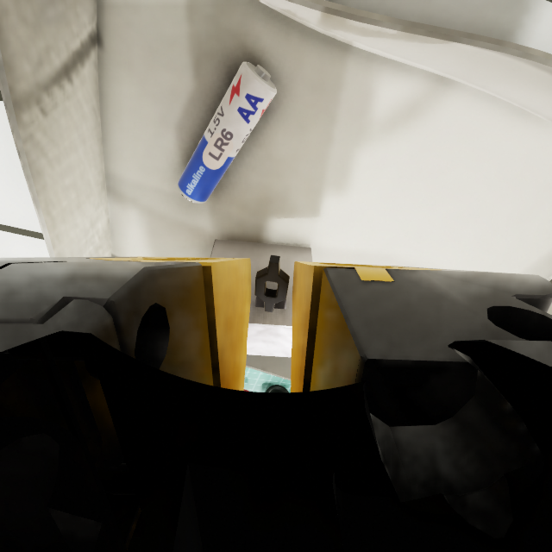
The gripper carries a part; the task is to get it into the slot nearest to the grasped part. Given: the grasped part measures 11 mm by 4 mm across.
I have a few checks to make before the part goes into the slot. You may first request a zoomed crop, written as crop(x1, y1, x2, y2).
crop(190, 210, 340, 360)
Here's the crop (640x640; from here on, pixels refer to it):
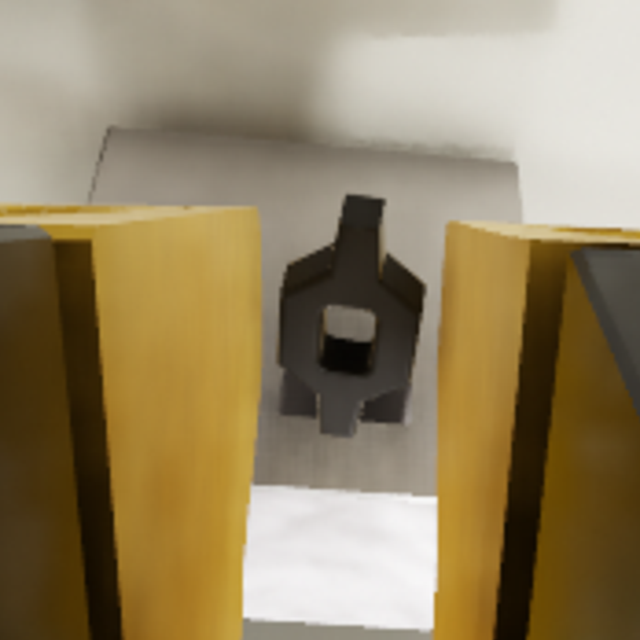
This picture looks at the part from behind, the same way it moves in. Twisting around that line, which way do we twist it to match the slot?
Counterclockwise.
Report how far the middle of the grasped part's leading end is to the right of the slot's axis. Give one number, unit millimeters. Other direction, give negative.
-0.3
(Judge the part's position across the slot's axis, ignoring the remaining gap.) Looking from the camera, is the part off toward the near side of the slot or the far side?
Near side
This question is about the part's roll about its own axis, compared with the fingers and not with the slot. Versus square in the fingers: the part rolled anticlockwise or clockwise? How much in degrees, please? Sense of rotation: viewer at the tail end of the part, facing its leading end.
Clockwise, 6°
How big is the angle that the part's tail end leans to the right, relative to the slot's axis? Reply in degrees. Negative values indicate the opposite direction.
-1
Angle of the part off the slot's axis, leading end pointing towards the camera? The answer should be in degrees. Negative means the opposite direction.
0
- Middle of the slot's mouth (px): (345, 397)
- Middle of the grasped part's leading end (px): (339, 421)
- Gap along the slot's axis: 5.1 mm
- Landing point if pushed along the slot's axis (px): (334, 457)
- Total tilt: 1°
